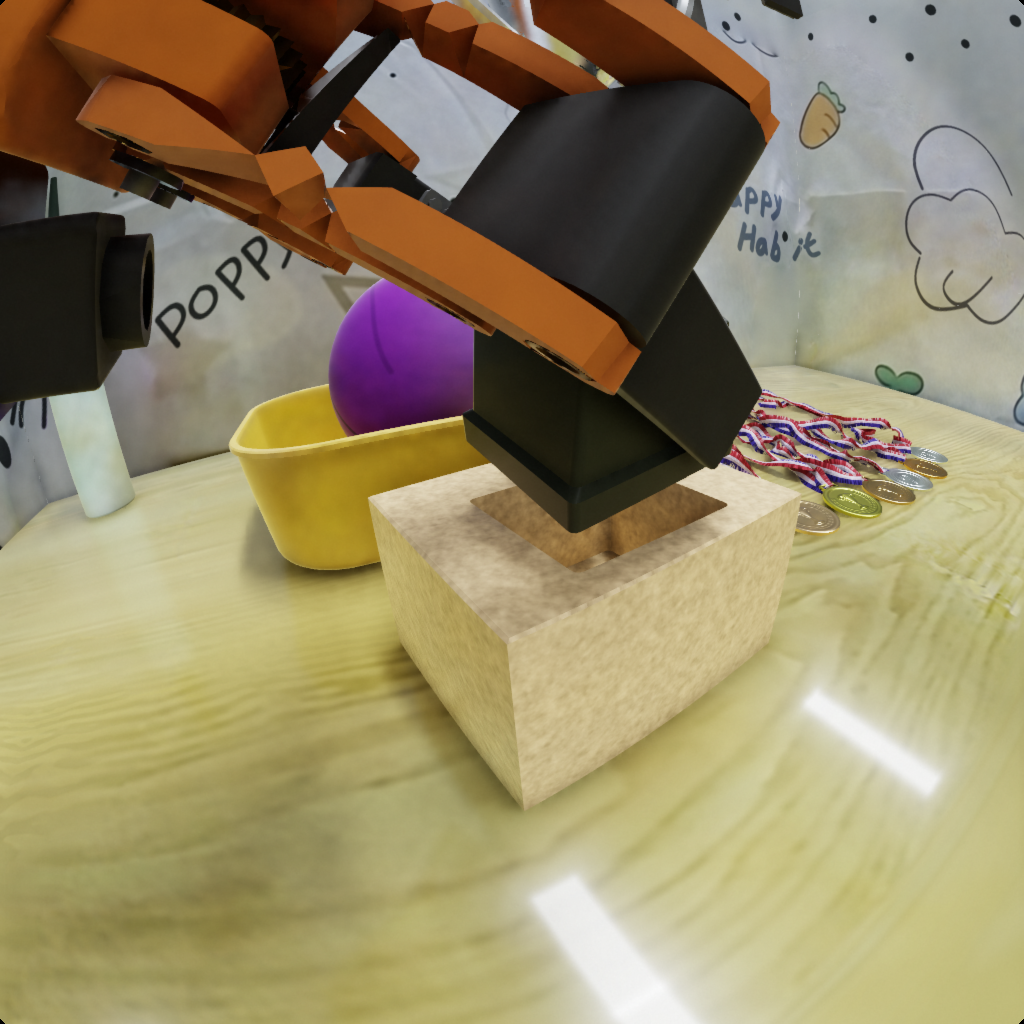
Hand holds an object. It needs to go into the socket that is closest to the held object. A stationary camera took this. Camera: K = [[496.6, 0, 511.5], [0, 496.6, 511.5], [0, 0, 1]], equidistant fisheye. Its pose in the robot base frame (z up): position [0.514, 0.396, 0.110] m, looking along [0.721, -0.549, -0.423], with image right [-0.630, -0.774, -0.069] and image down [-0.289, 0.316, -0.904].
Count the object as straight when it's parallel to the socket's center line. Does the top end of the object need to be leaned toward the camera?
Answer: No
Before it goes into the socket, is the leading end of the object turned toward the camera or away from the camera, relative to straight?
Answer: away
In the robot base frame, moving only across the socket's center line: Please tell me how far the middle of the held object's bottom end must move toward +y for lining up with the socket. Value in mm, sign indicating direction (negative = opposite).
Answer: 0
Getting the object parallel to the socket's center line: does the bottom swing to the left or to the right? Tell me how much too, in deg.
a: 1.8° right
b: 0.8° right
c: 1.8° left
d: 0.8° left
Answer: a
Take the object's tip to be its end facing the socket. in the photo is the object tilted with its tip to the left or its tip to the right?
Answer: left
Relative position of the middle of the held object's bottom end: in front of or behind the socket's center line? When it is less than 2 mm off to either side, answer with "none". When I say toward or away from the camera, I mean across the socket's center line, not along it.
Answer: none
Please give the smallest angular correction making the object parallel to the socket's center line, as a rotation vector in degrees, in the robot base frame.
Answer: [9, 11, 0]
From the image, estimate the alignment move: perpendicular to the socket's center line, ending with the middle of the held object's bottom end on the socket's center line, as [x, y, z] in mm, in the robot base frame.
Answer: [0.0, -0.1, 0.0]
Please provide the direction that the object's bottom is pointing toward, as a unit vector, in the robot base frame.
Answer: [0.19, -0.16, -0.97]
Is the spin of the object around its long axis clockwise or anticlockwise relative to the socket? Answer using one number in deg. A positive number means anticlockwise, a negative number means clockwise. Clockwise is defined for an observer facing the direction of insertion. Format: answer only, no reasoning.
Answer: -1.2
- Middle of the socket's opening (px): (598, 502)
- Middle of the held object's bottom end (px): (597, 443)
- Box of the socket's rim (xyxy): [467, 458, 730, 574]
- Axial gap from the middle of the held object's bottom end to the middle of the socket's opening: 16 mm
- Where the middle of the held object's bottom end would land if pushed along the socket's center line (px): (598, 502)
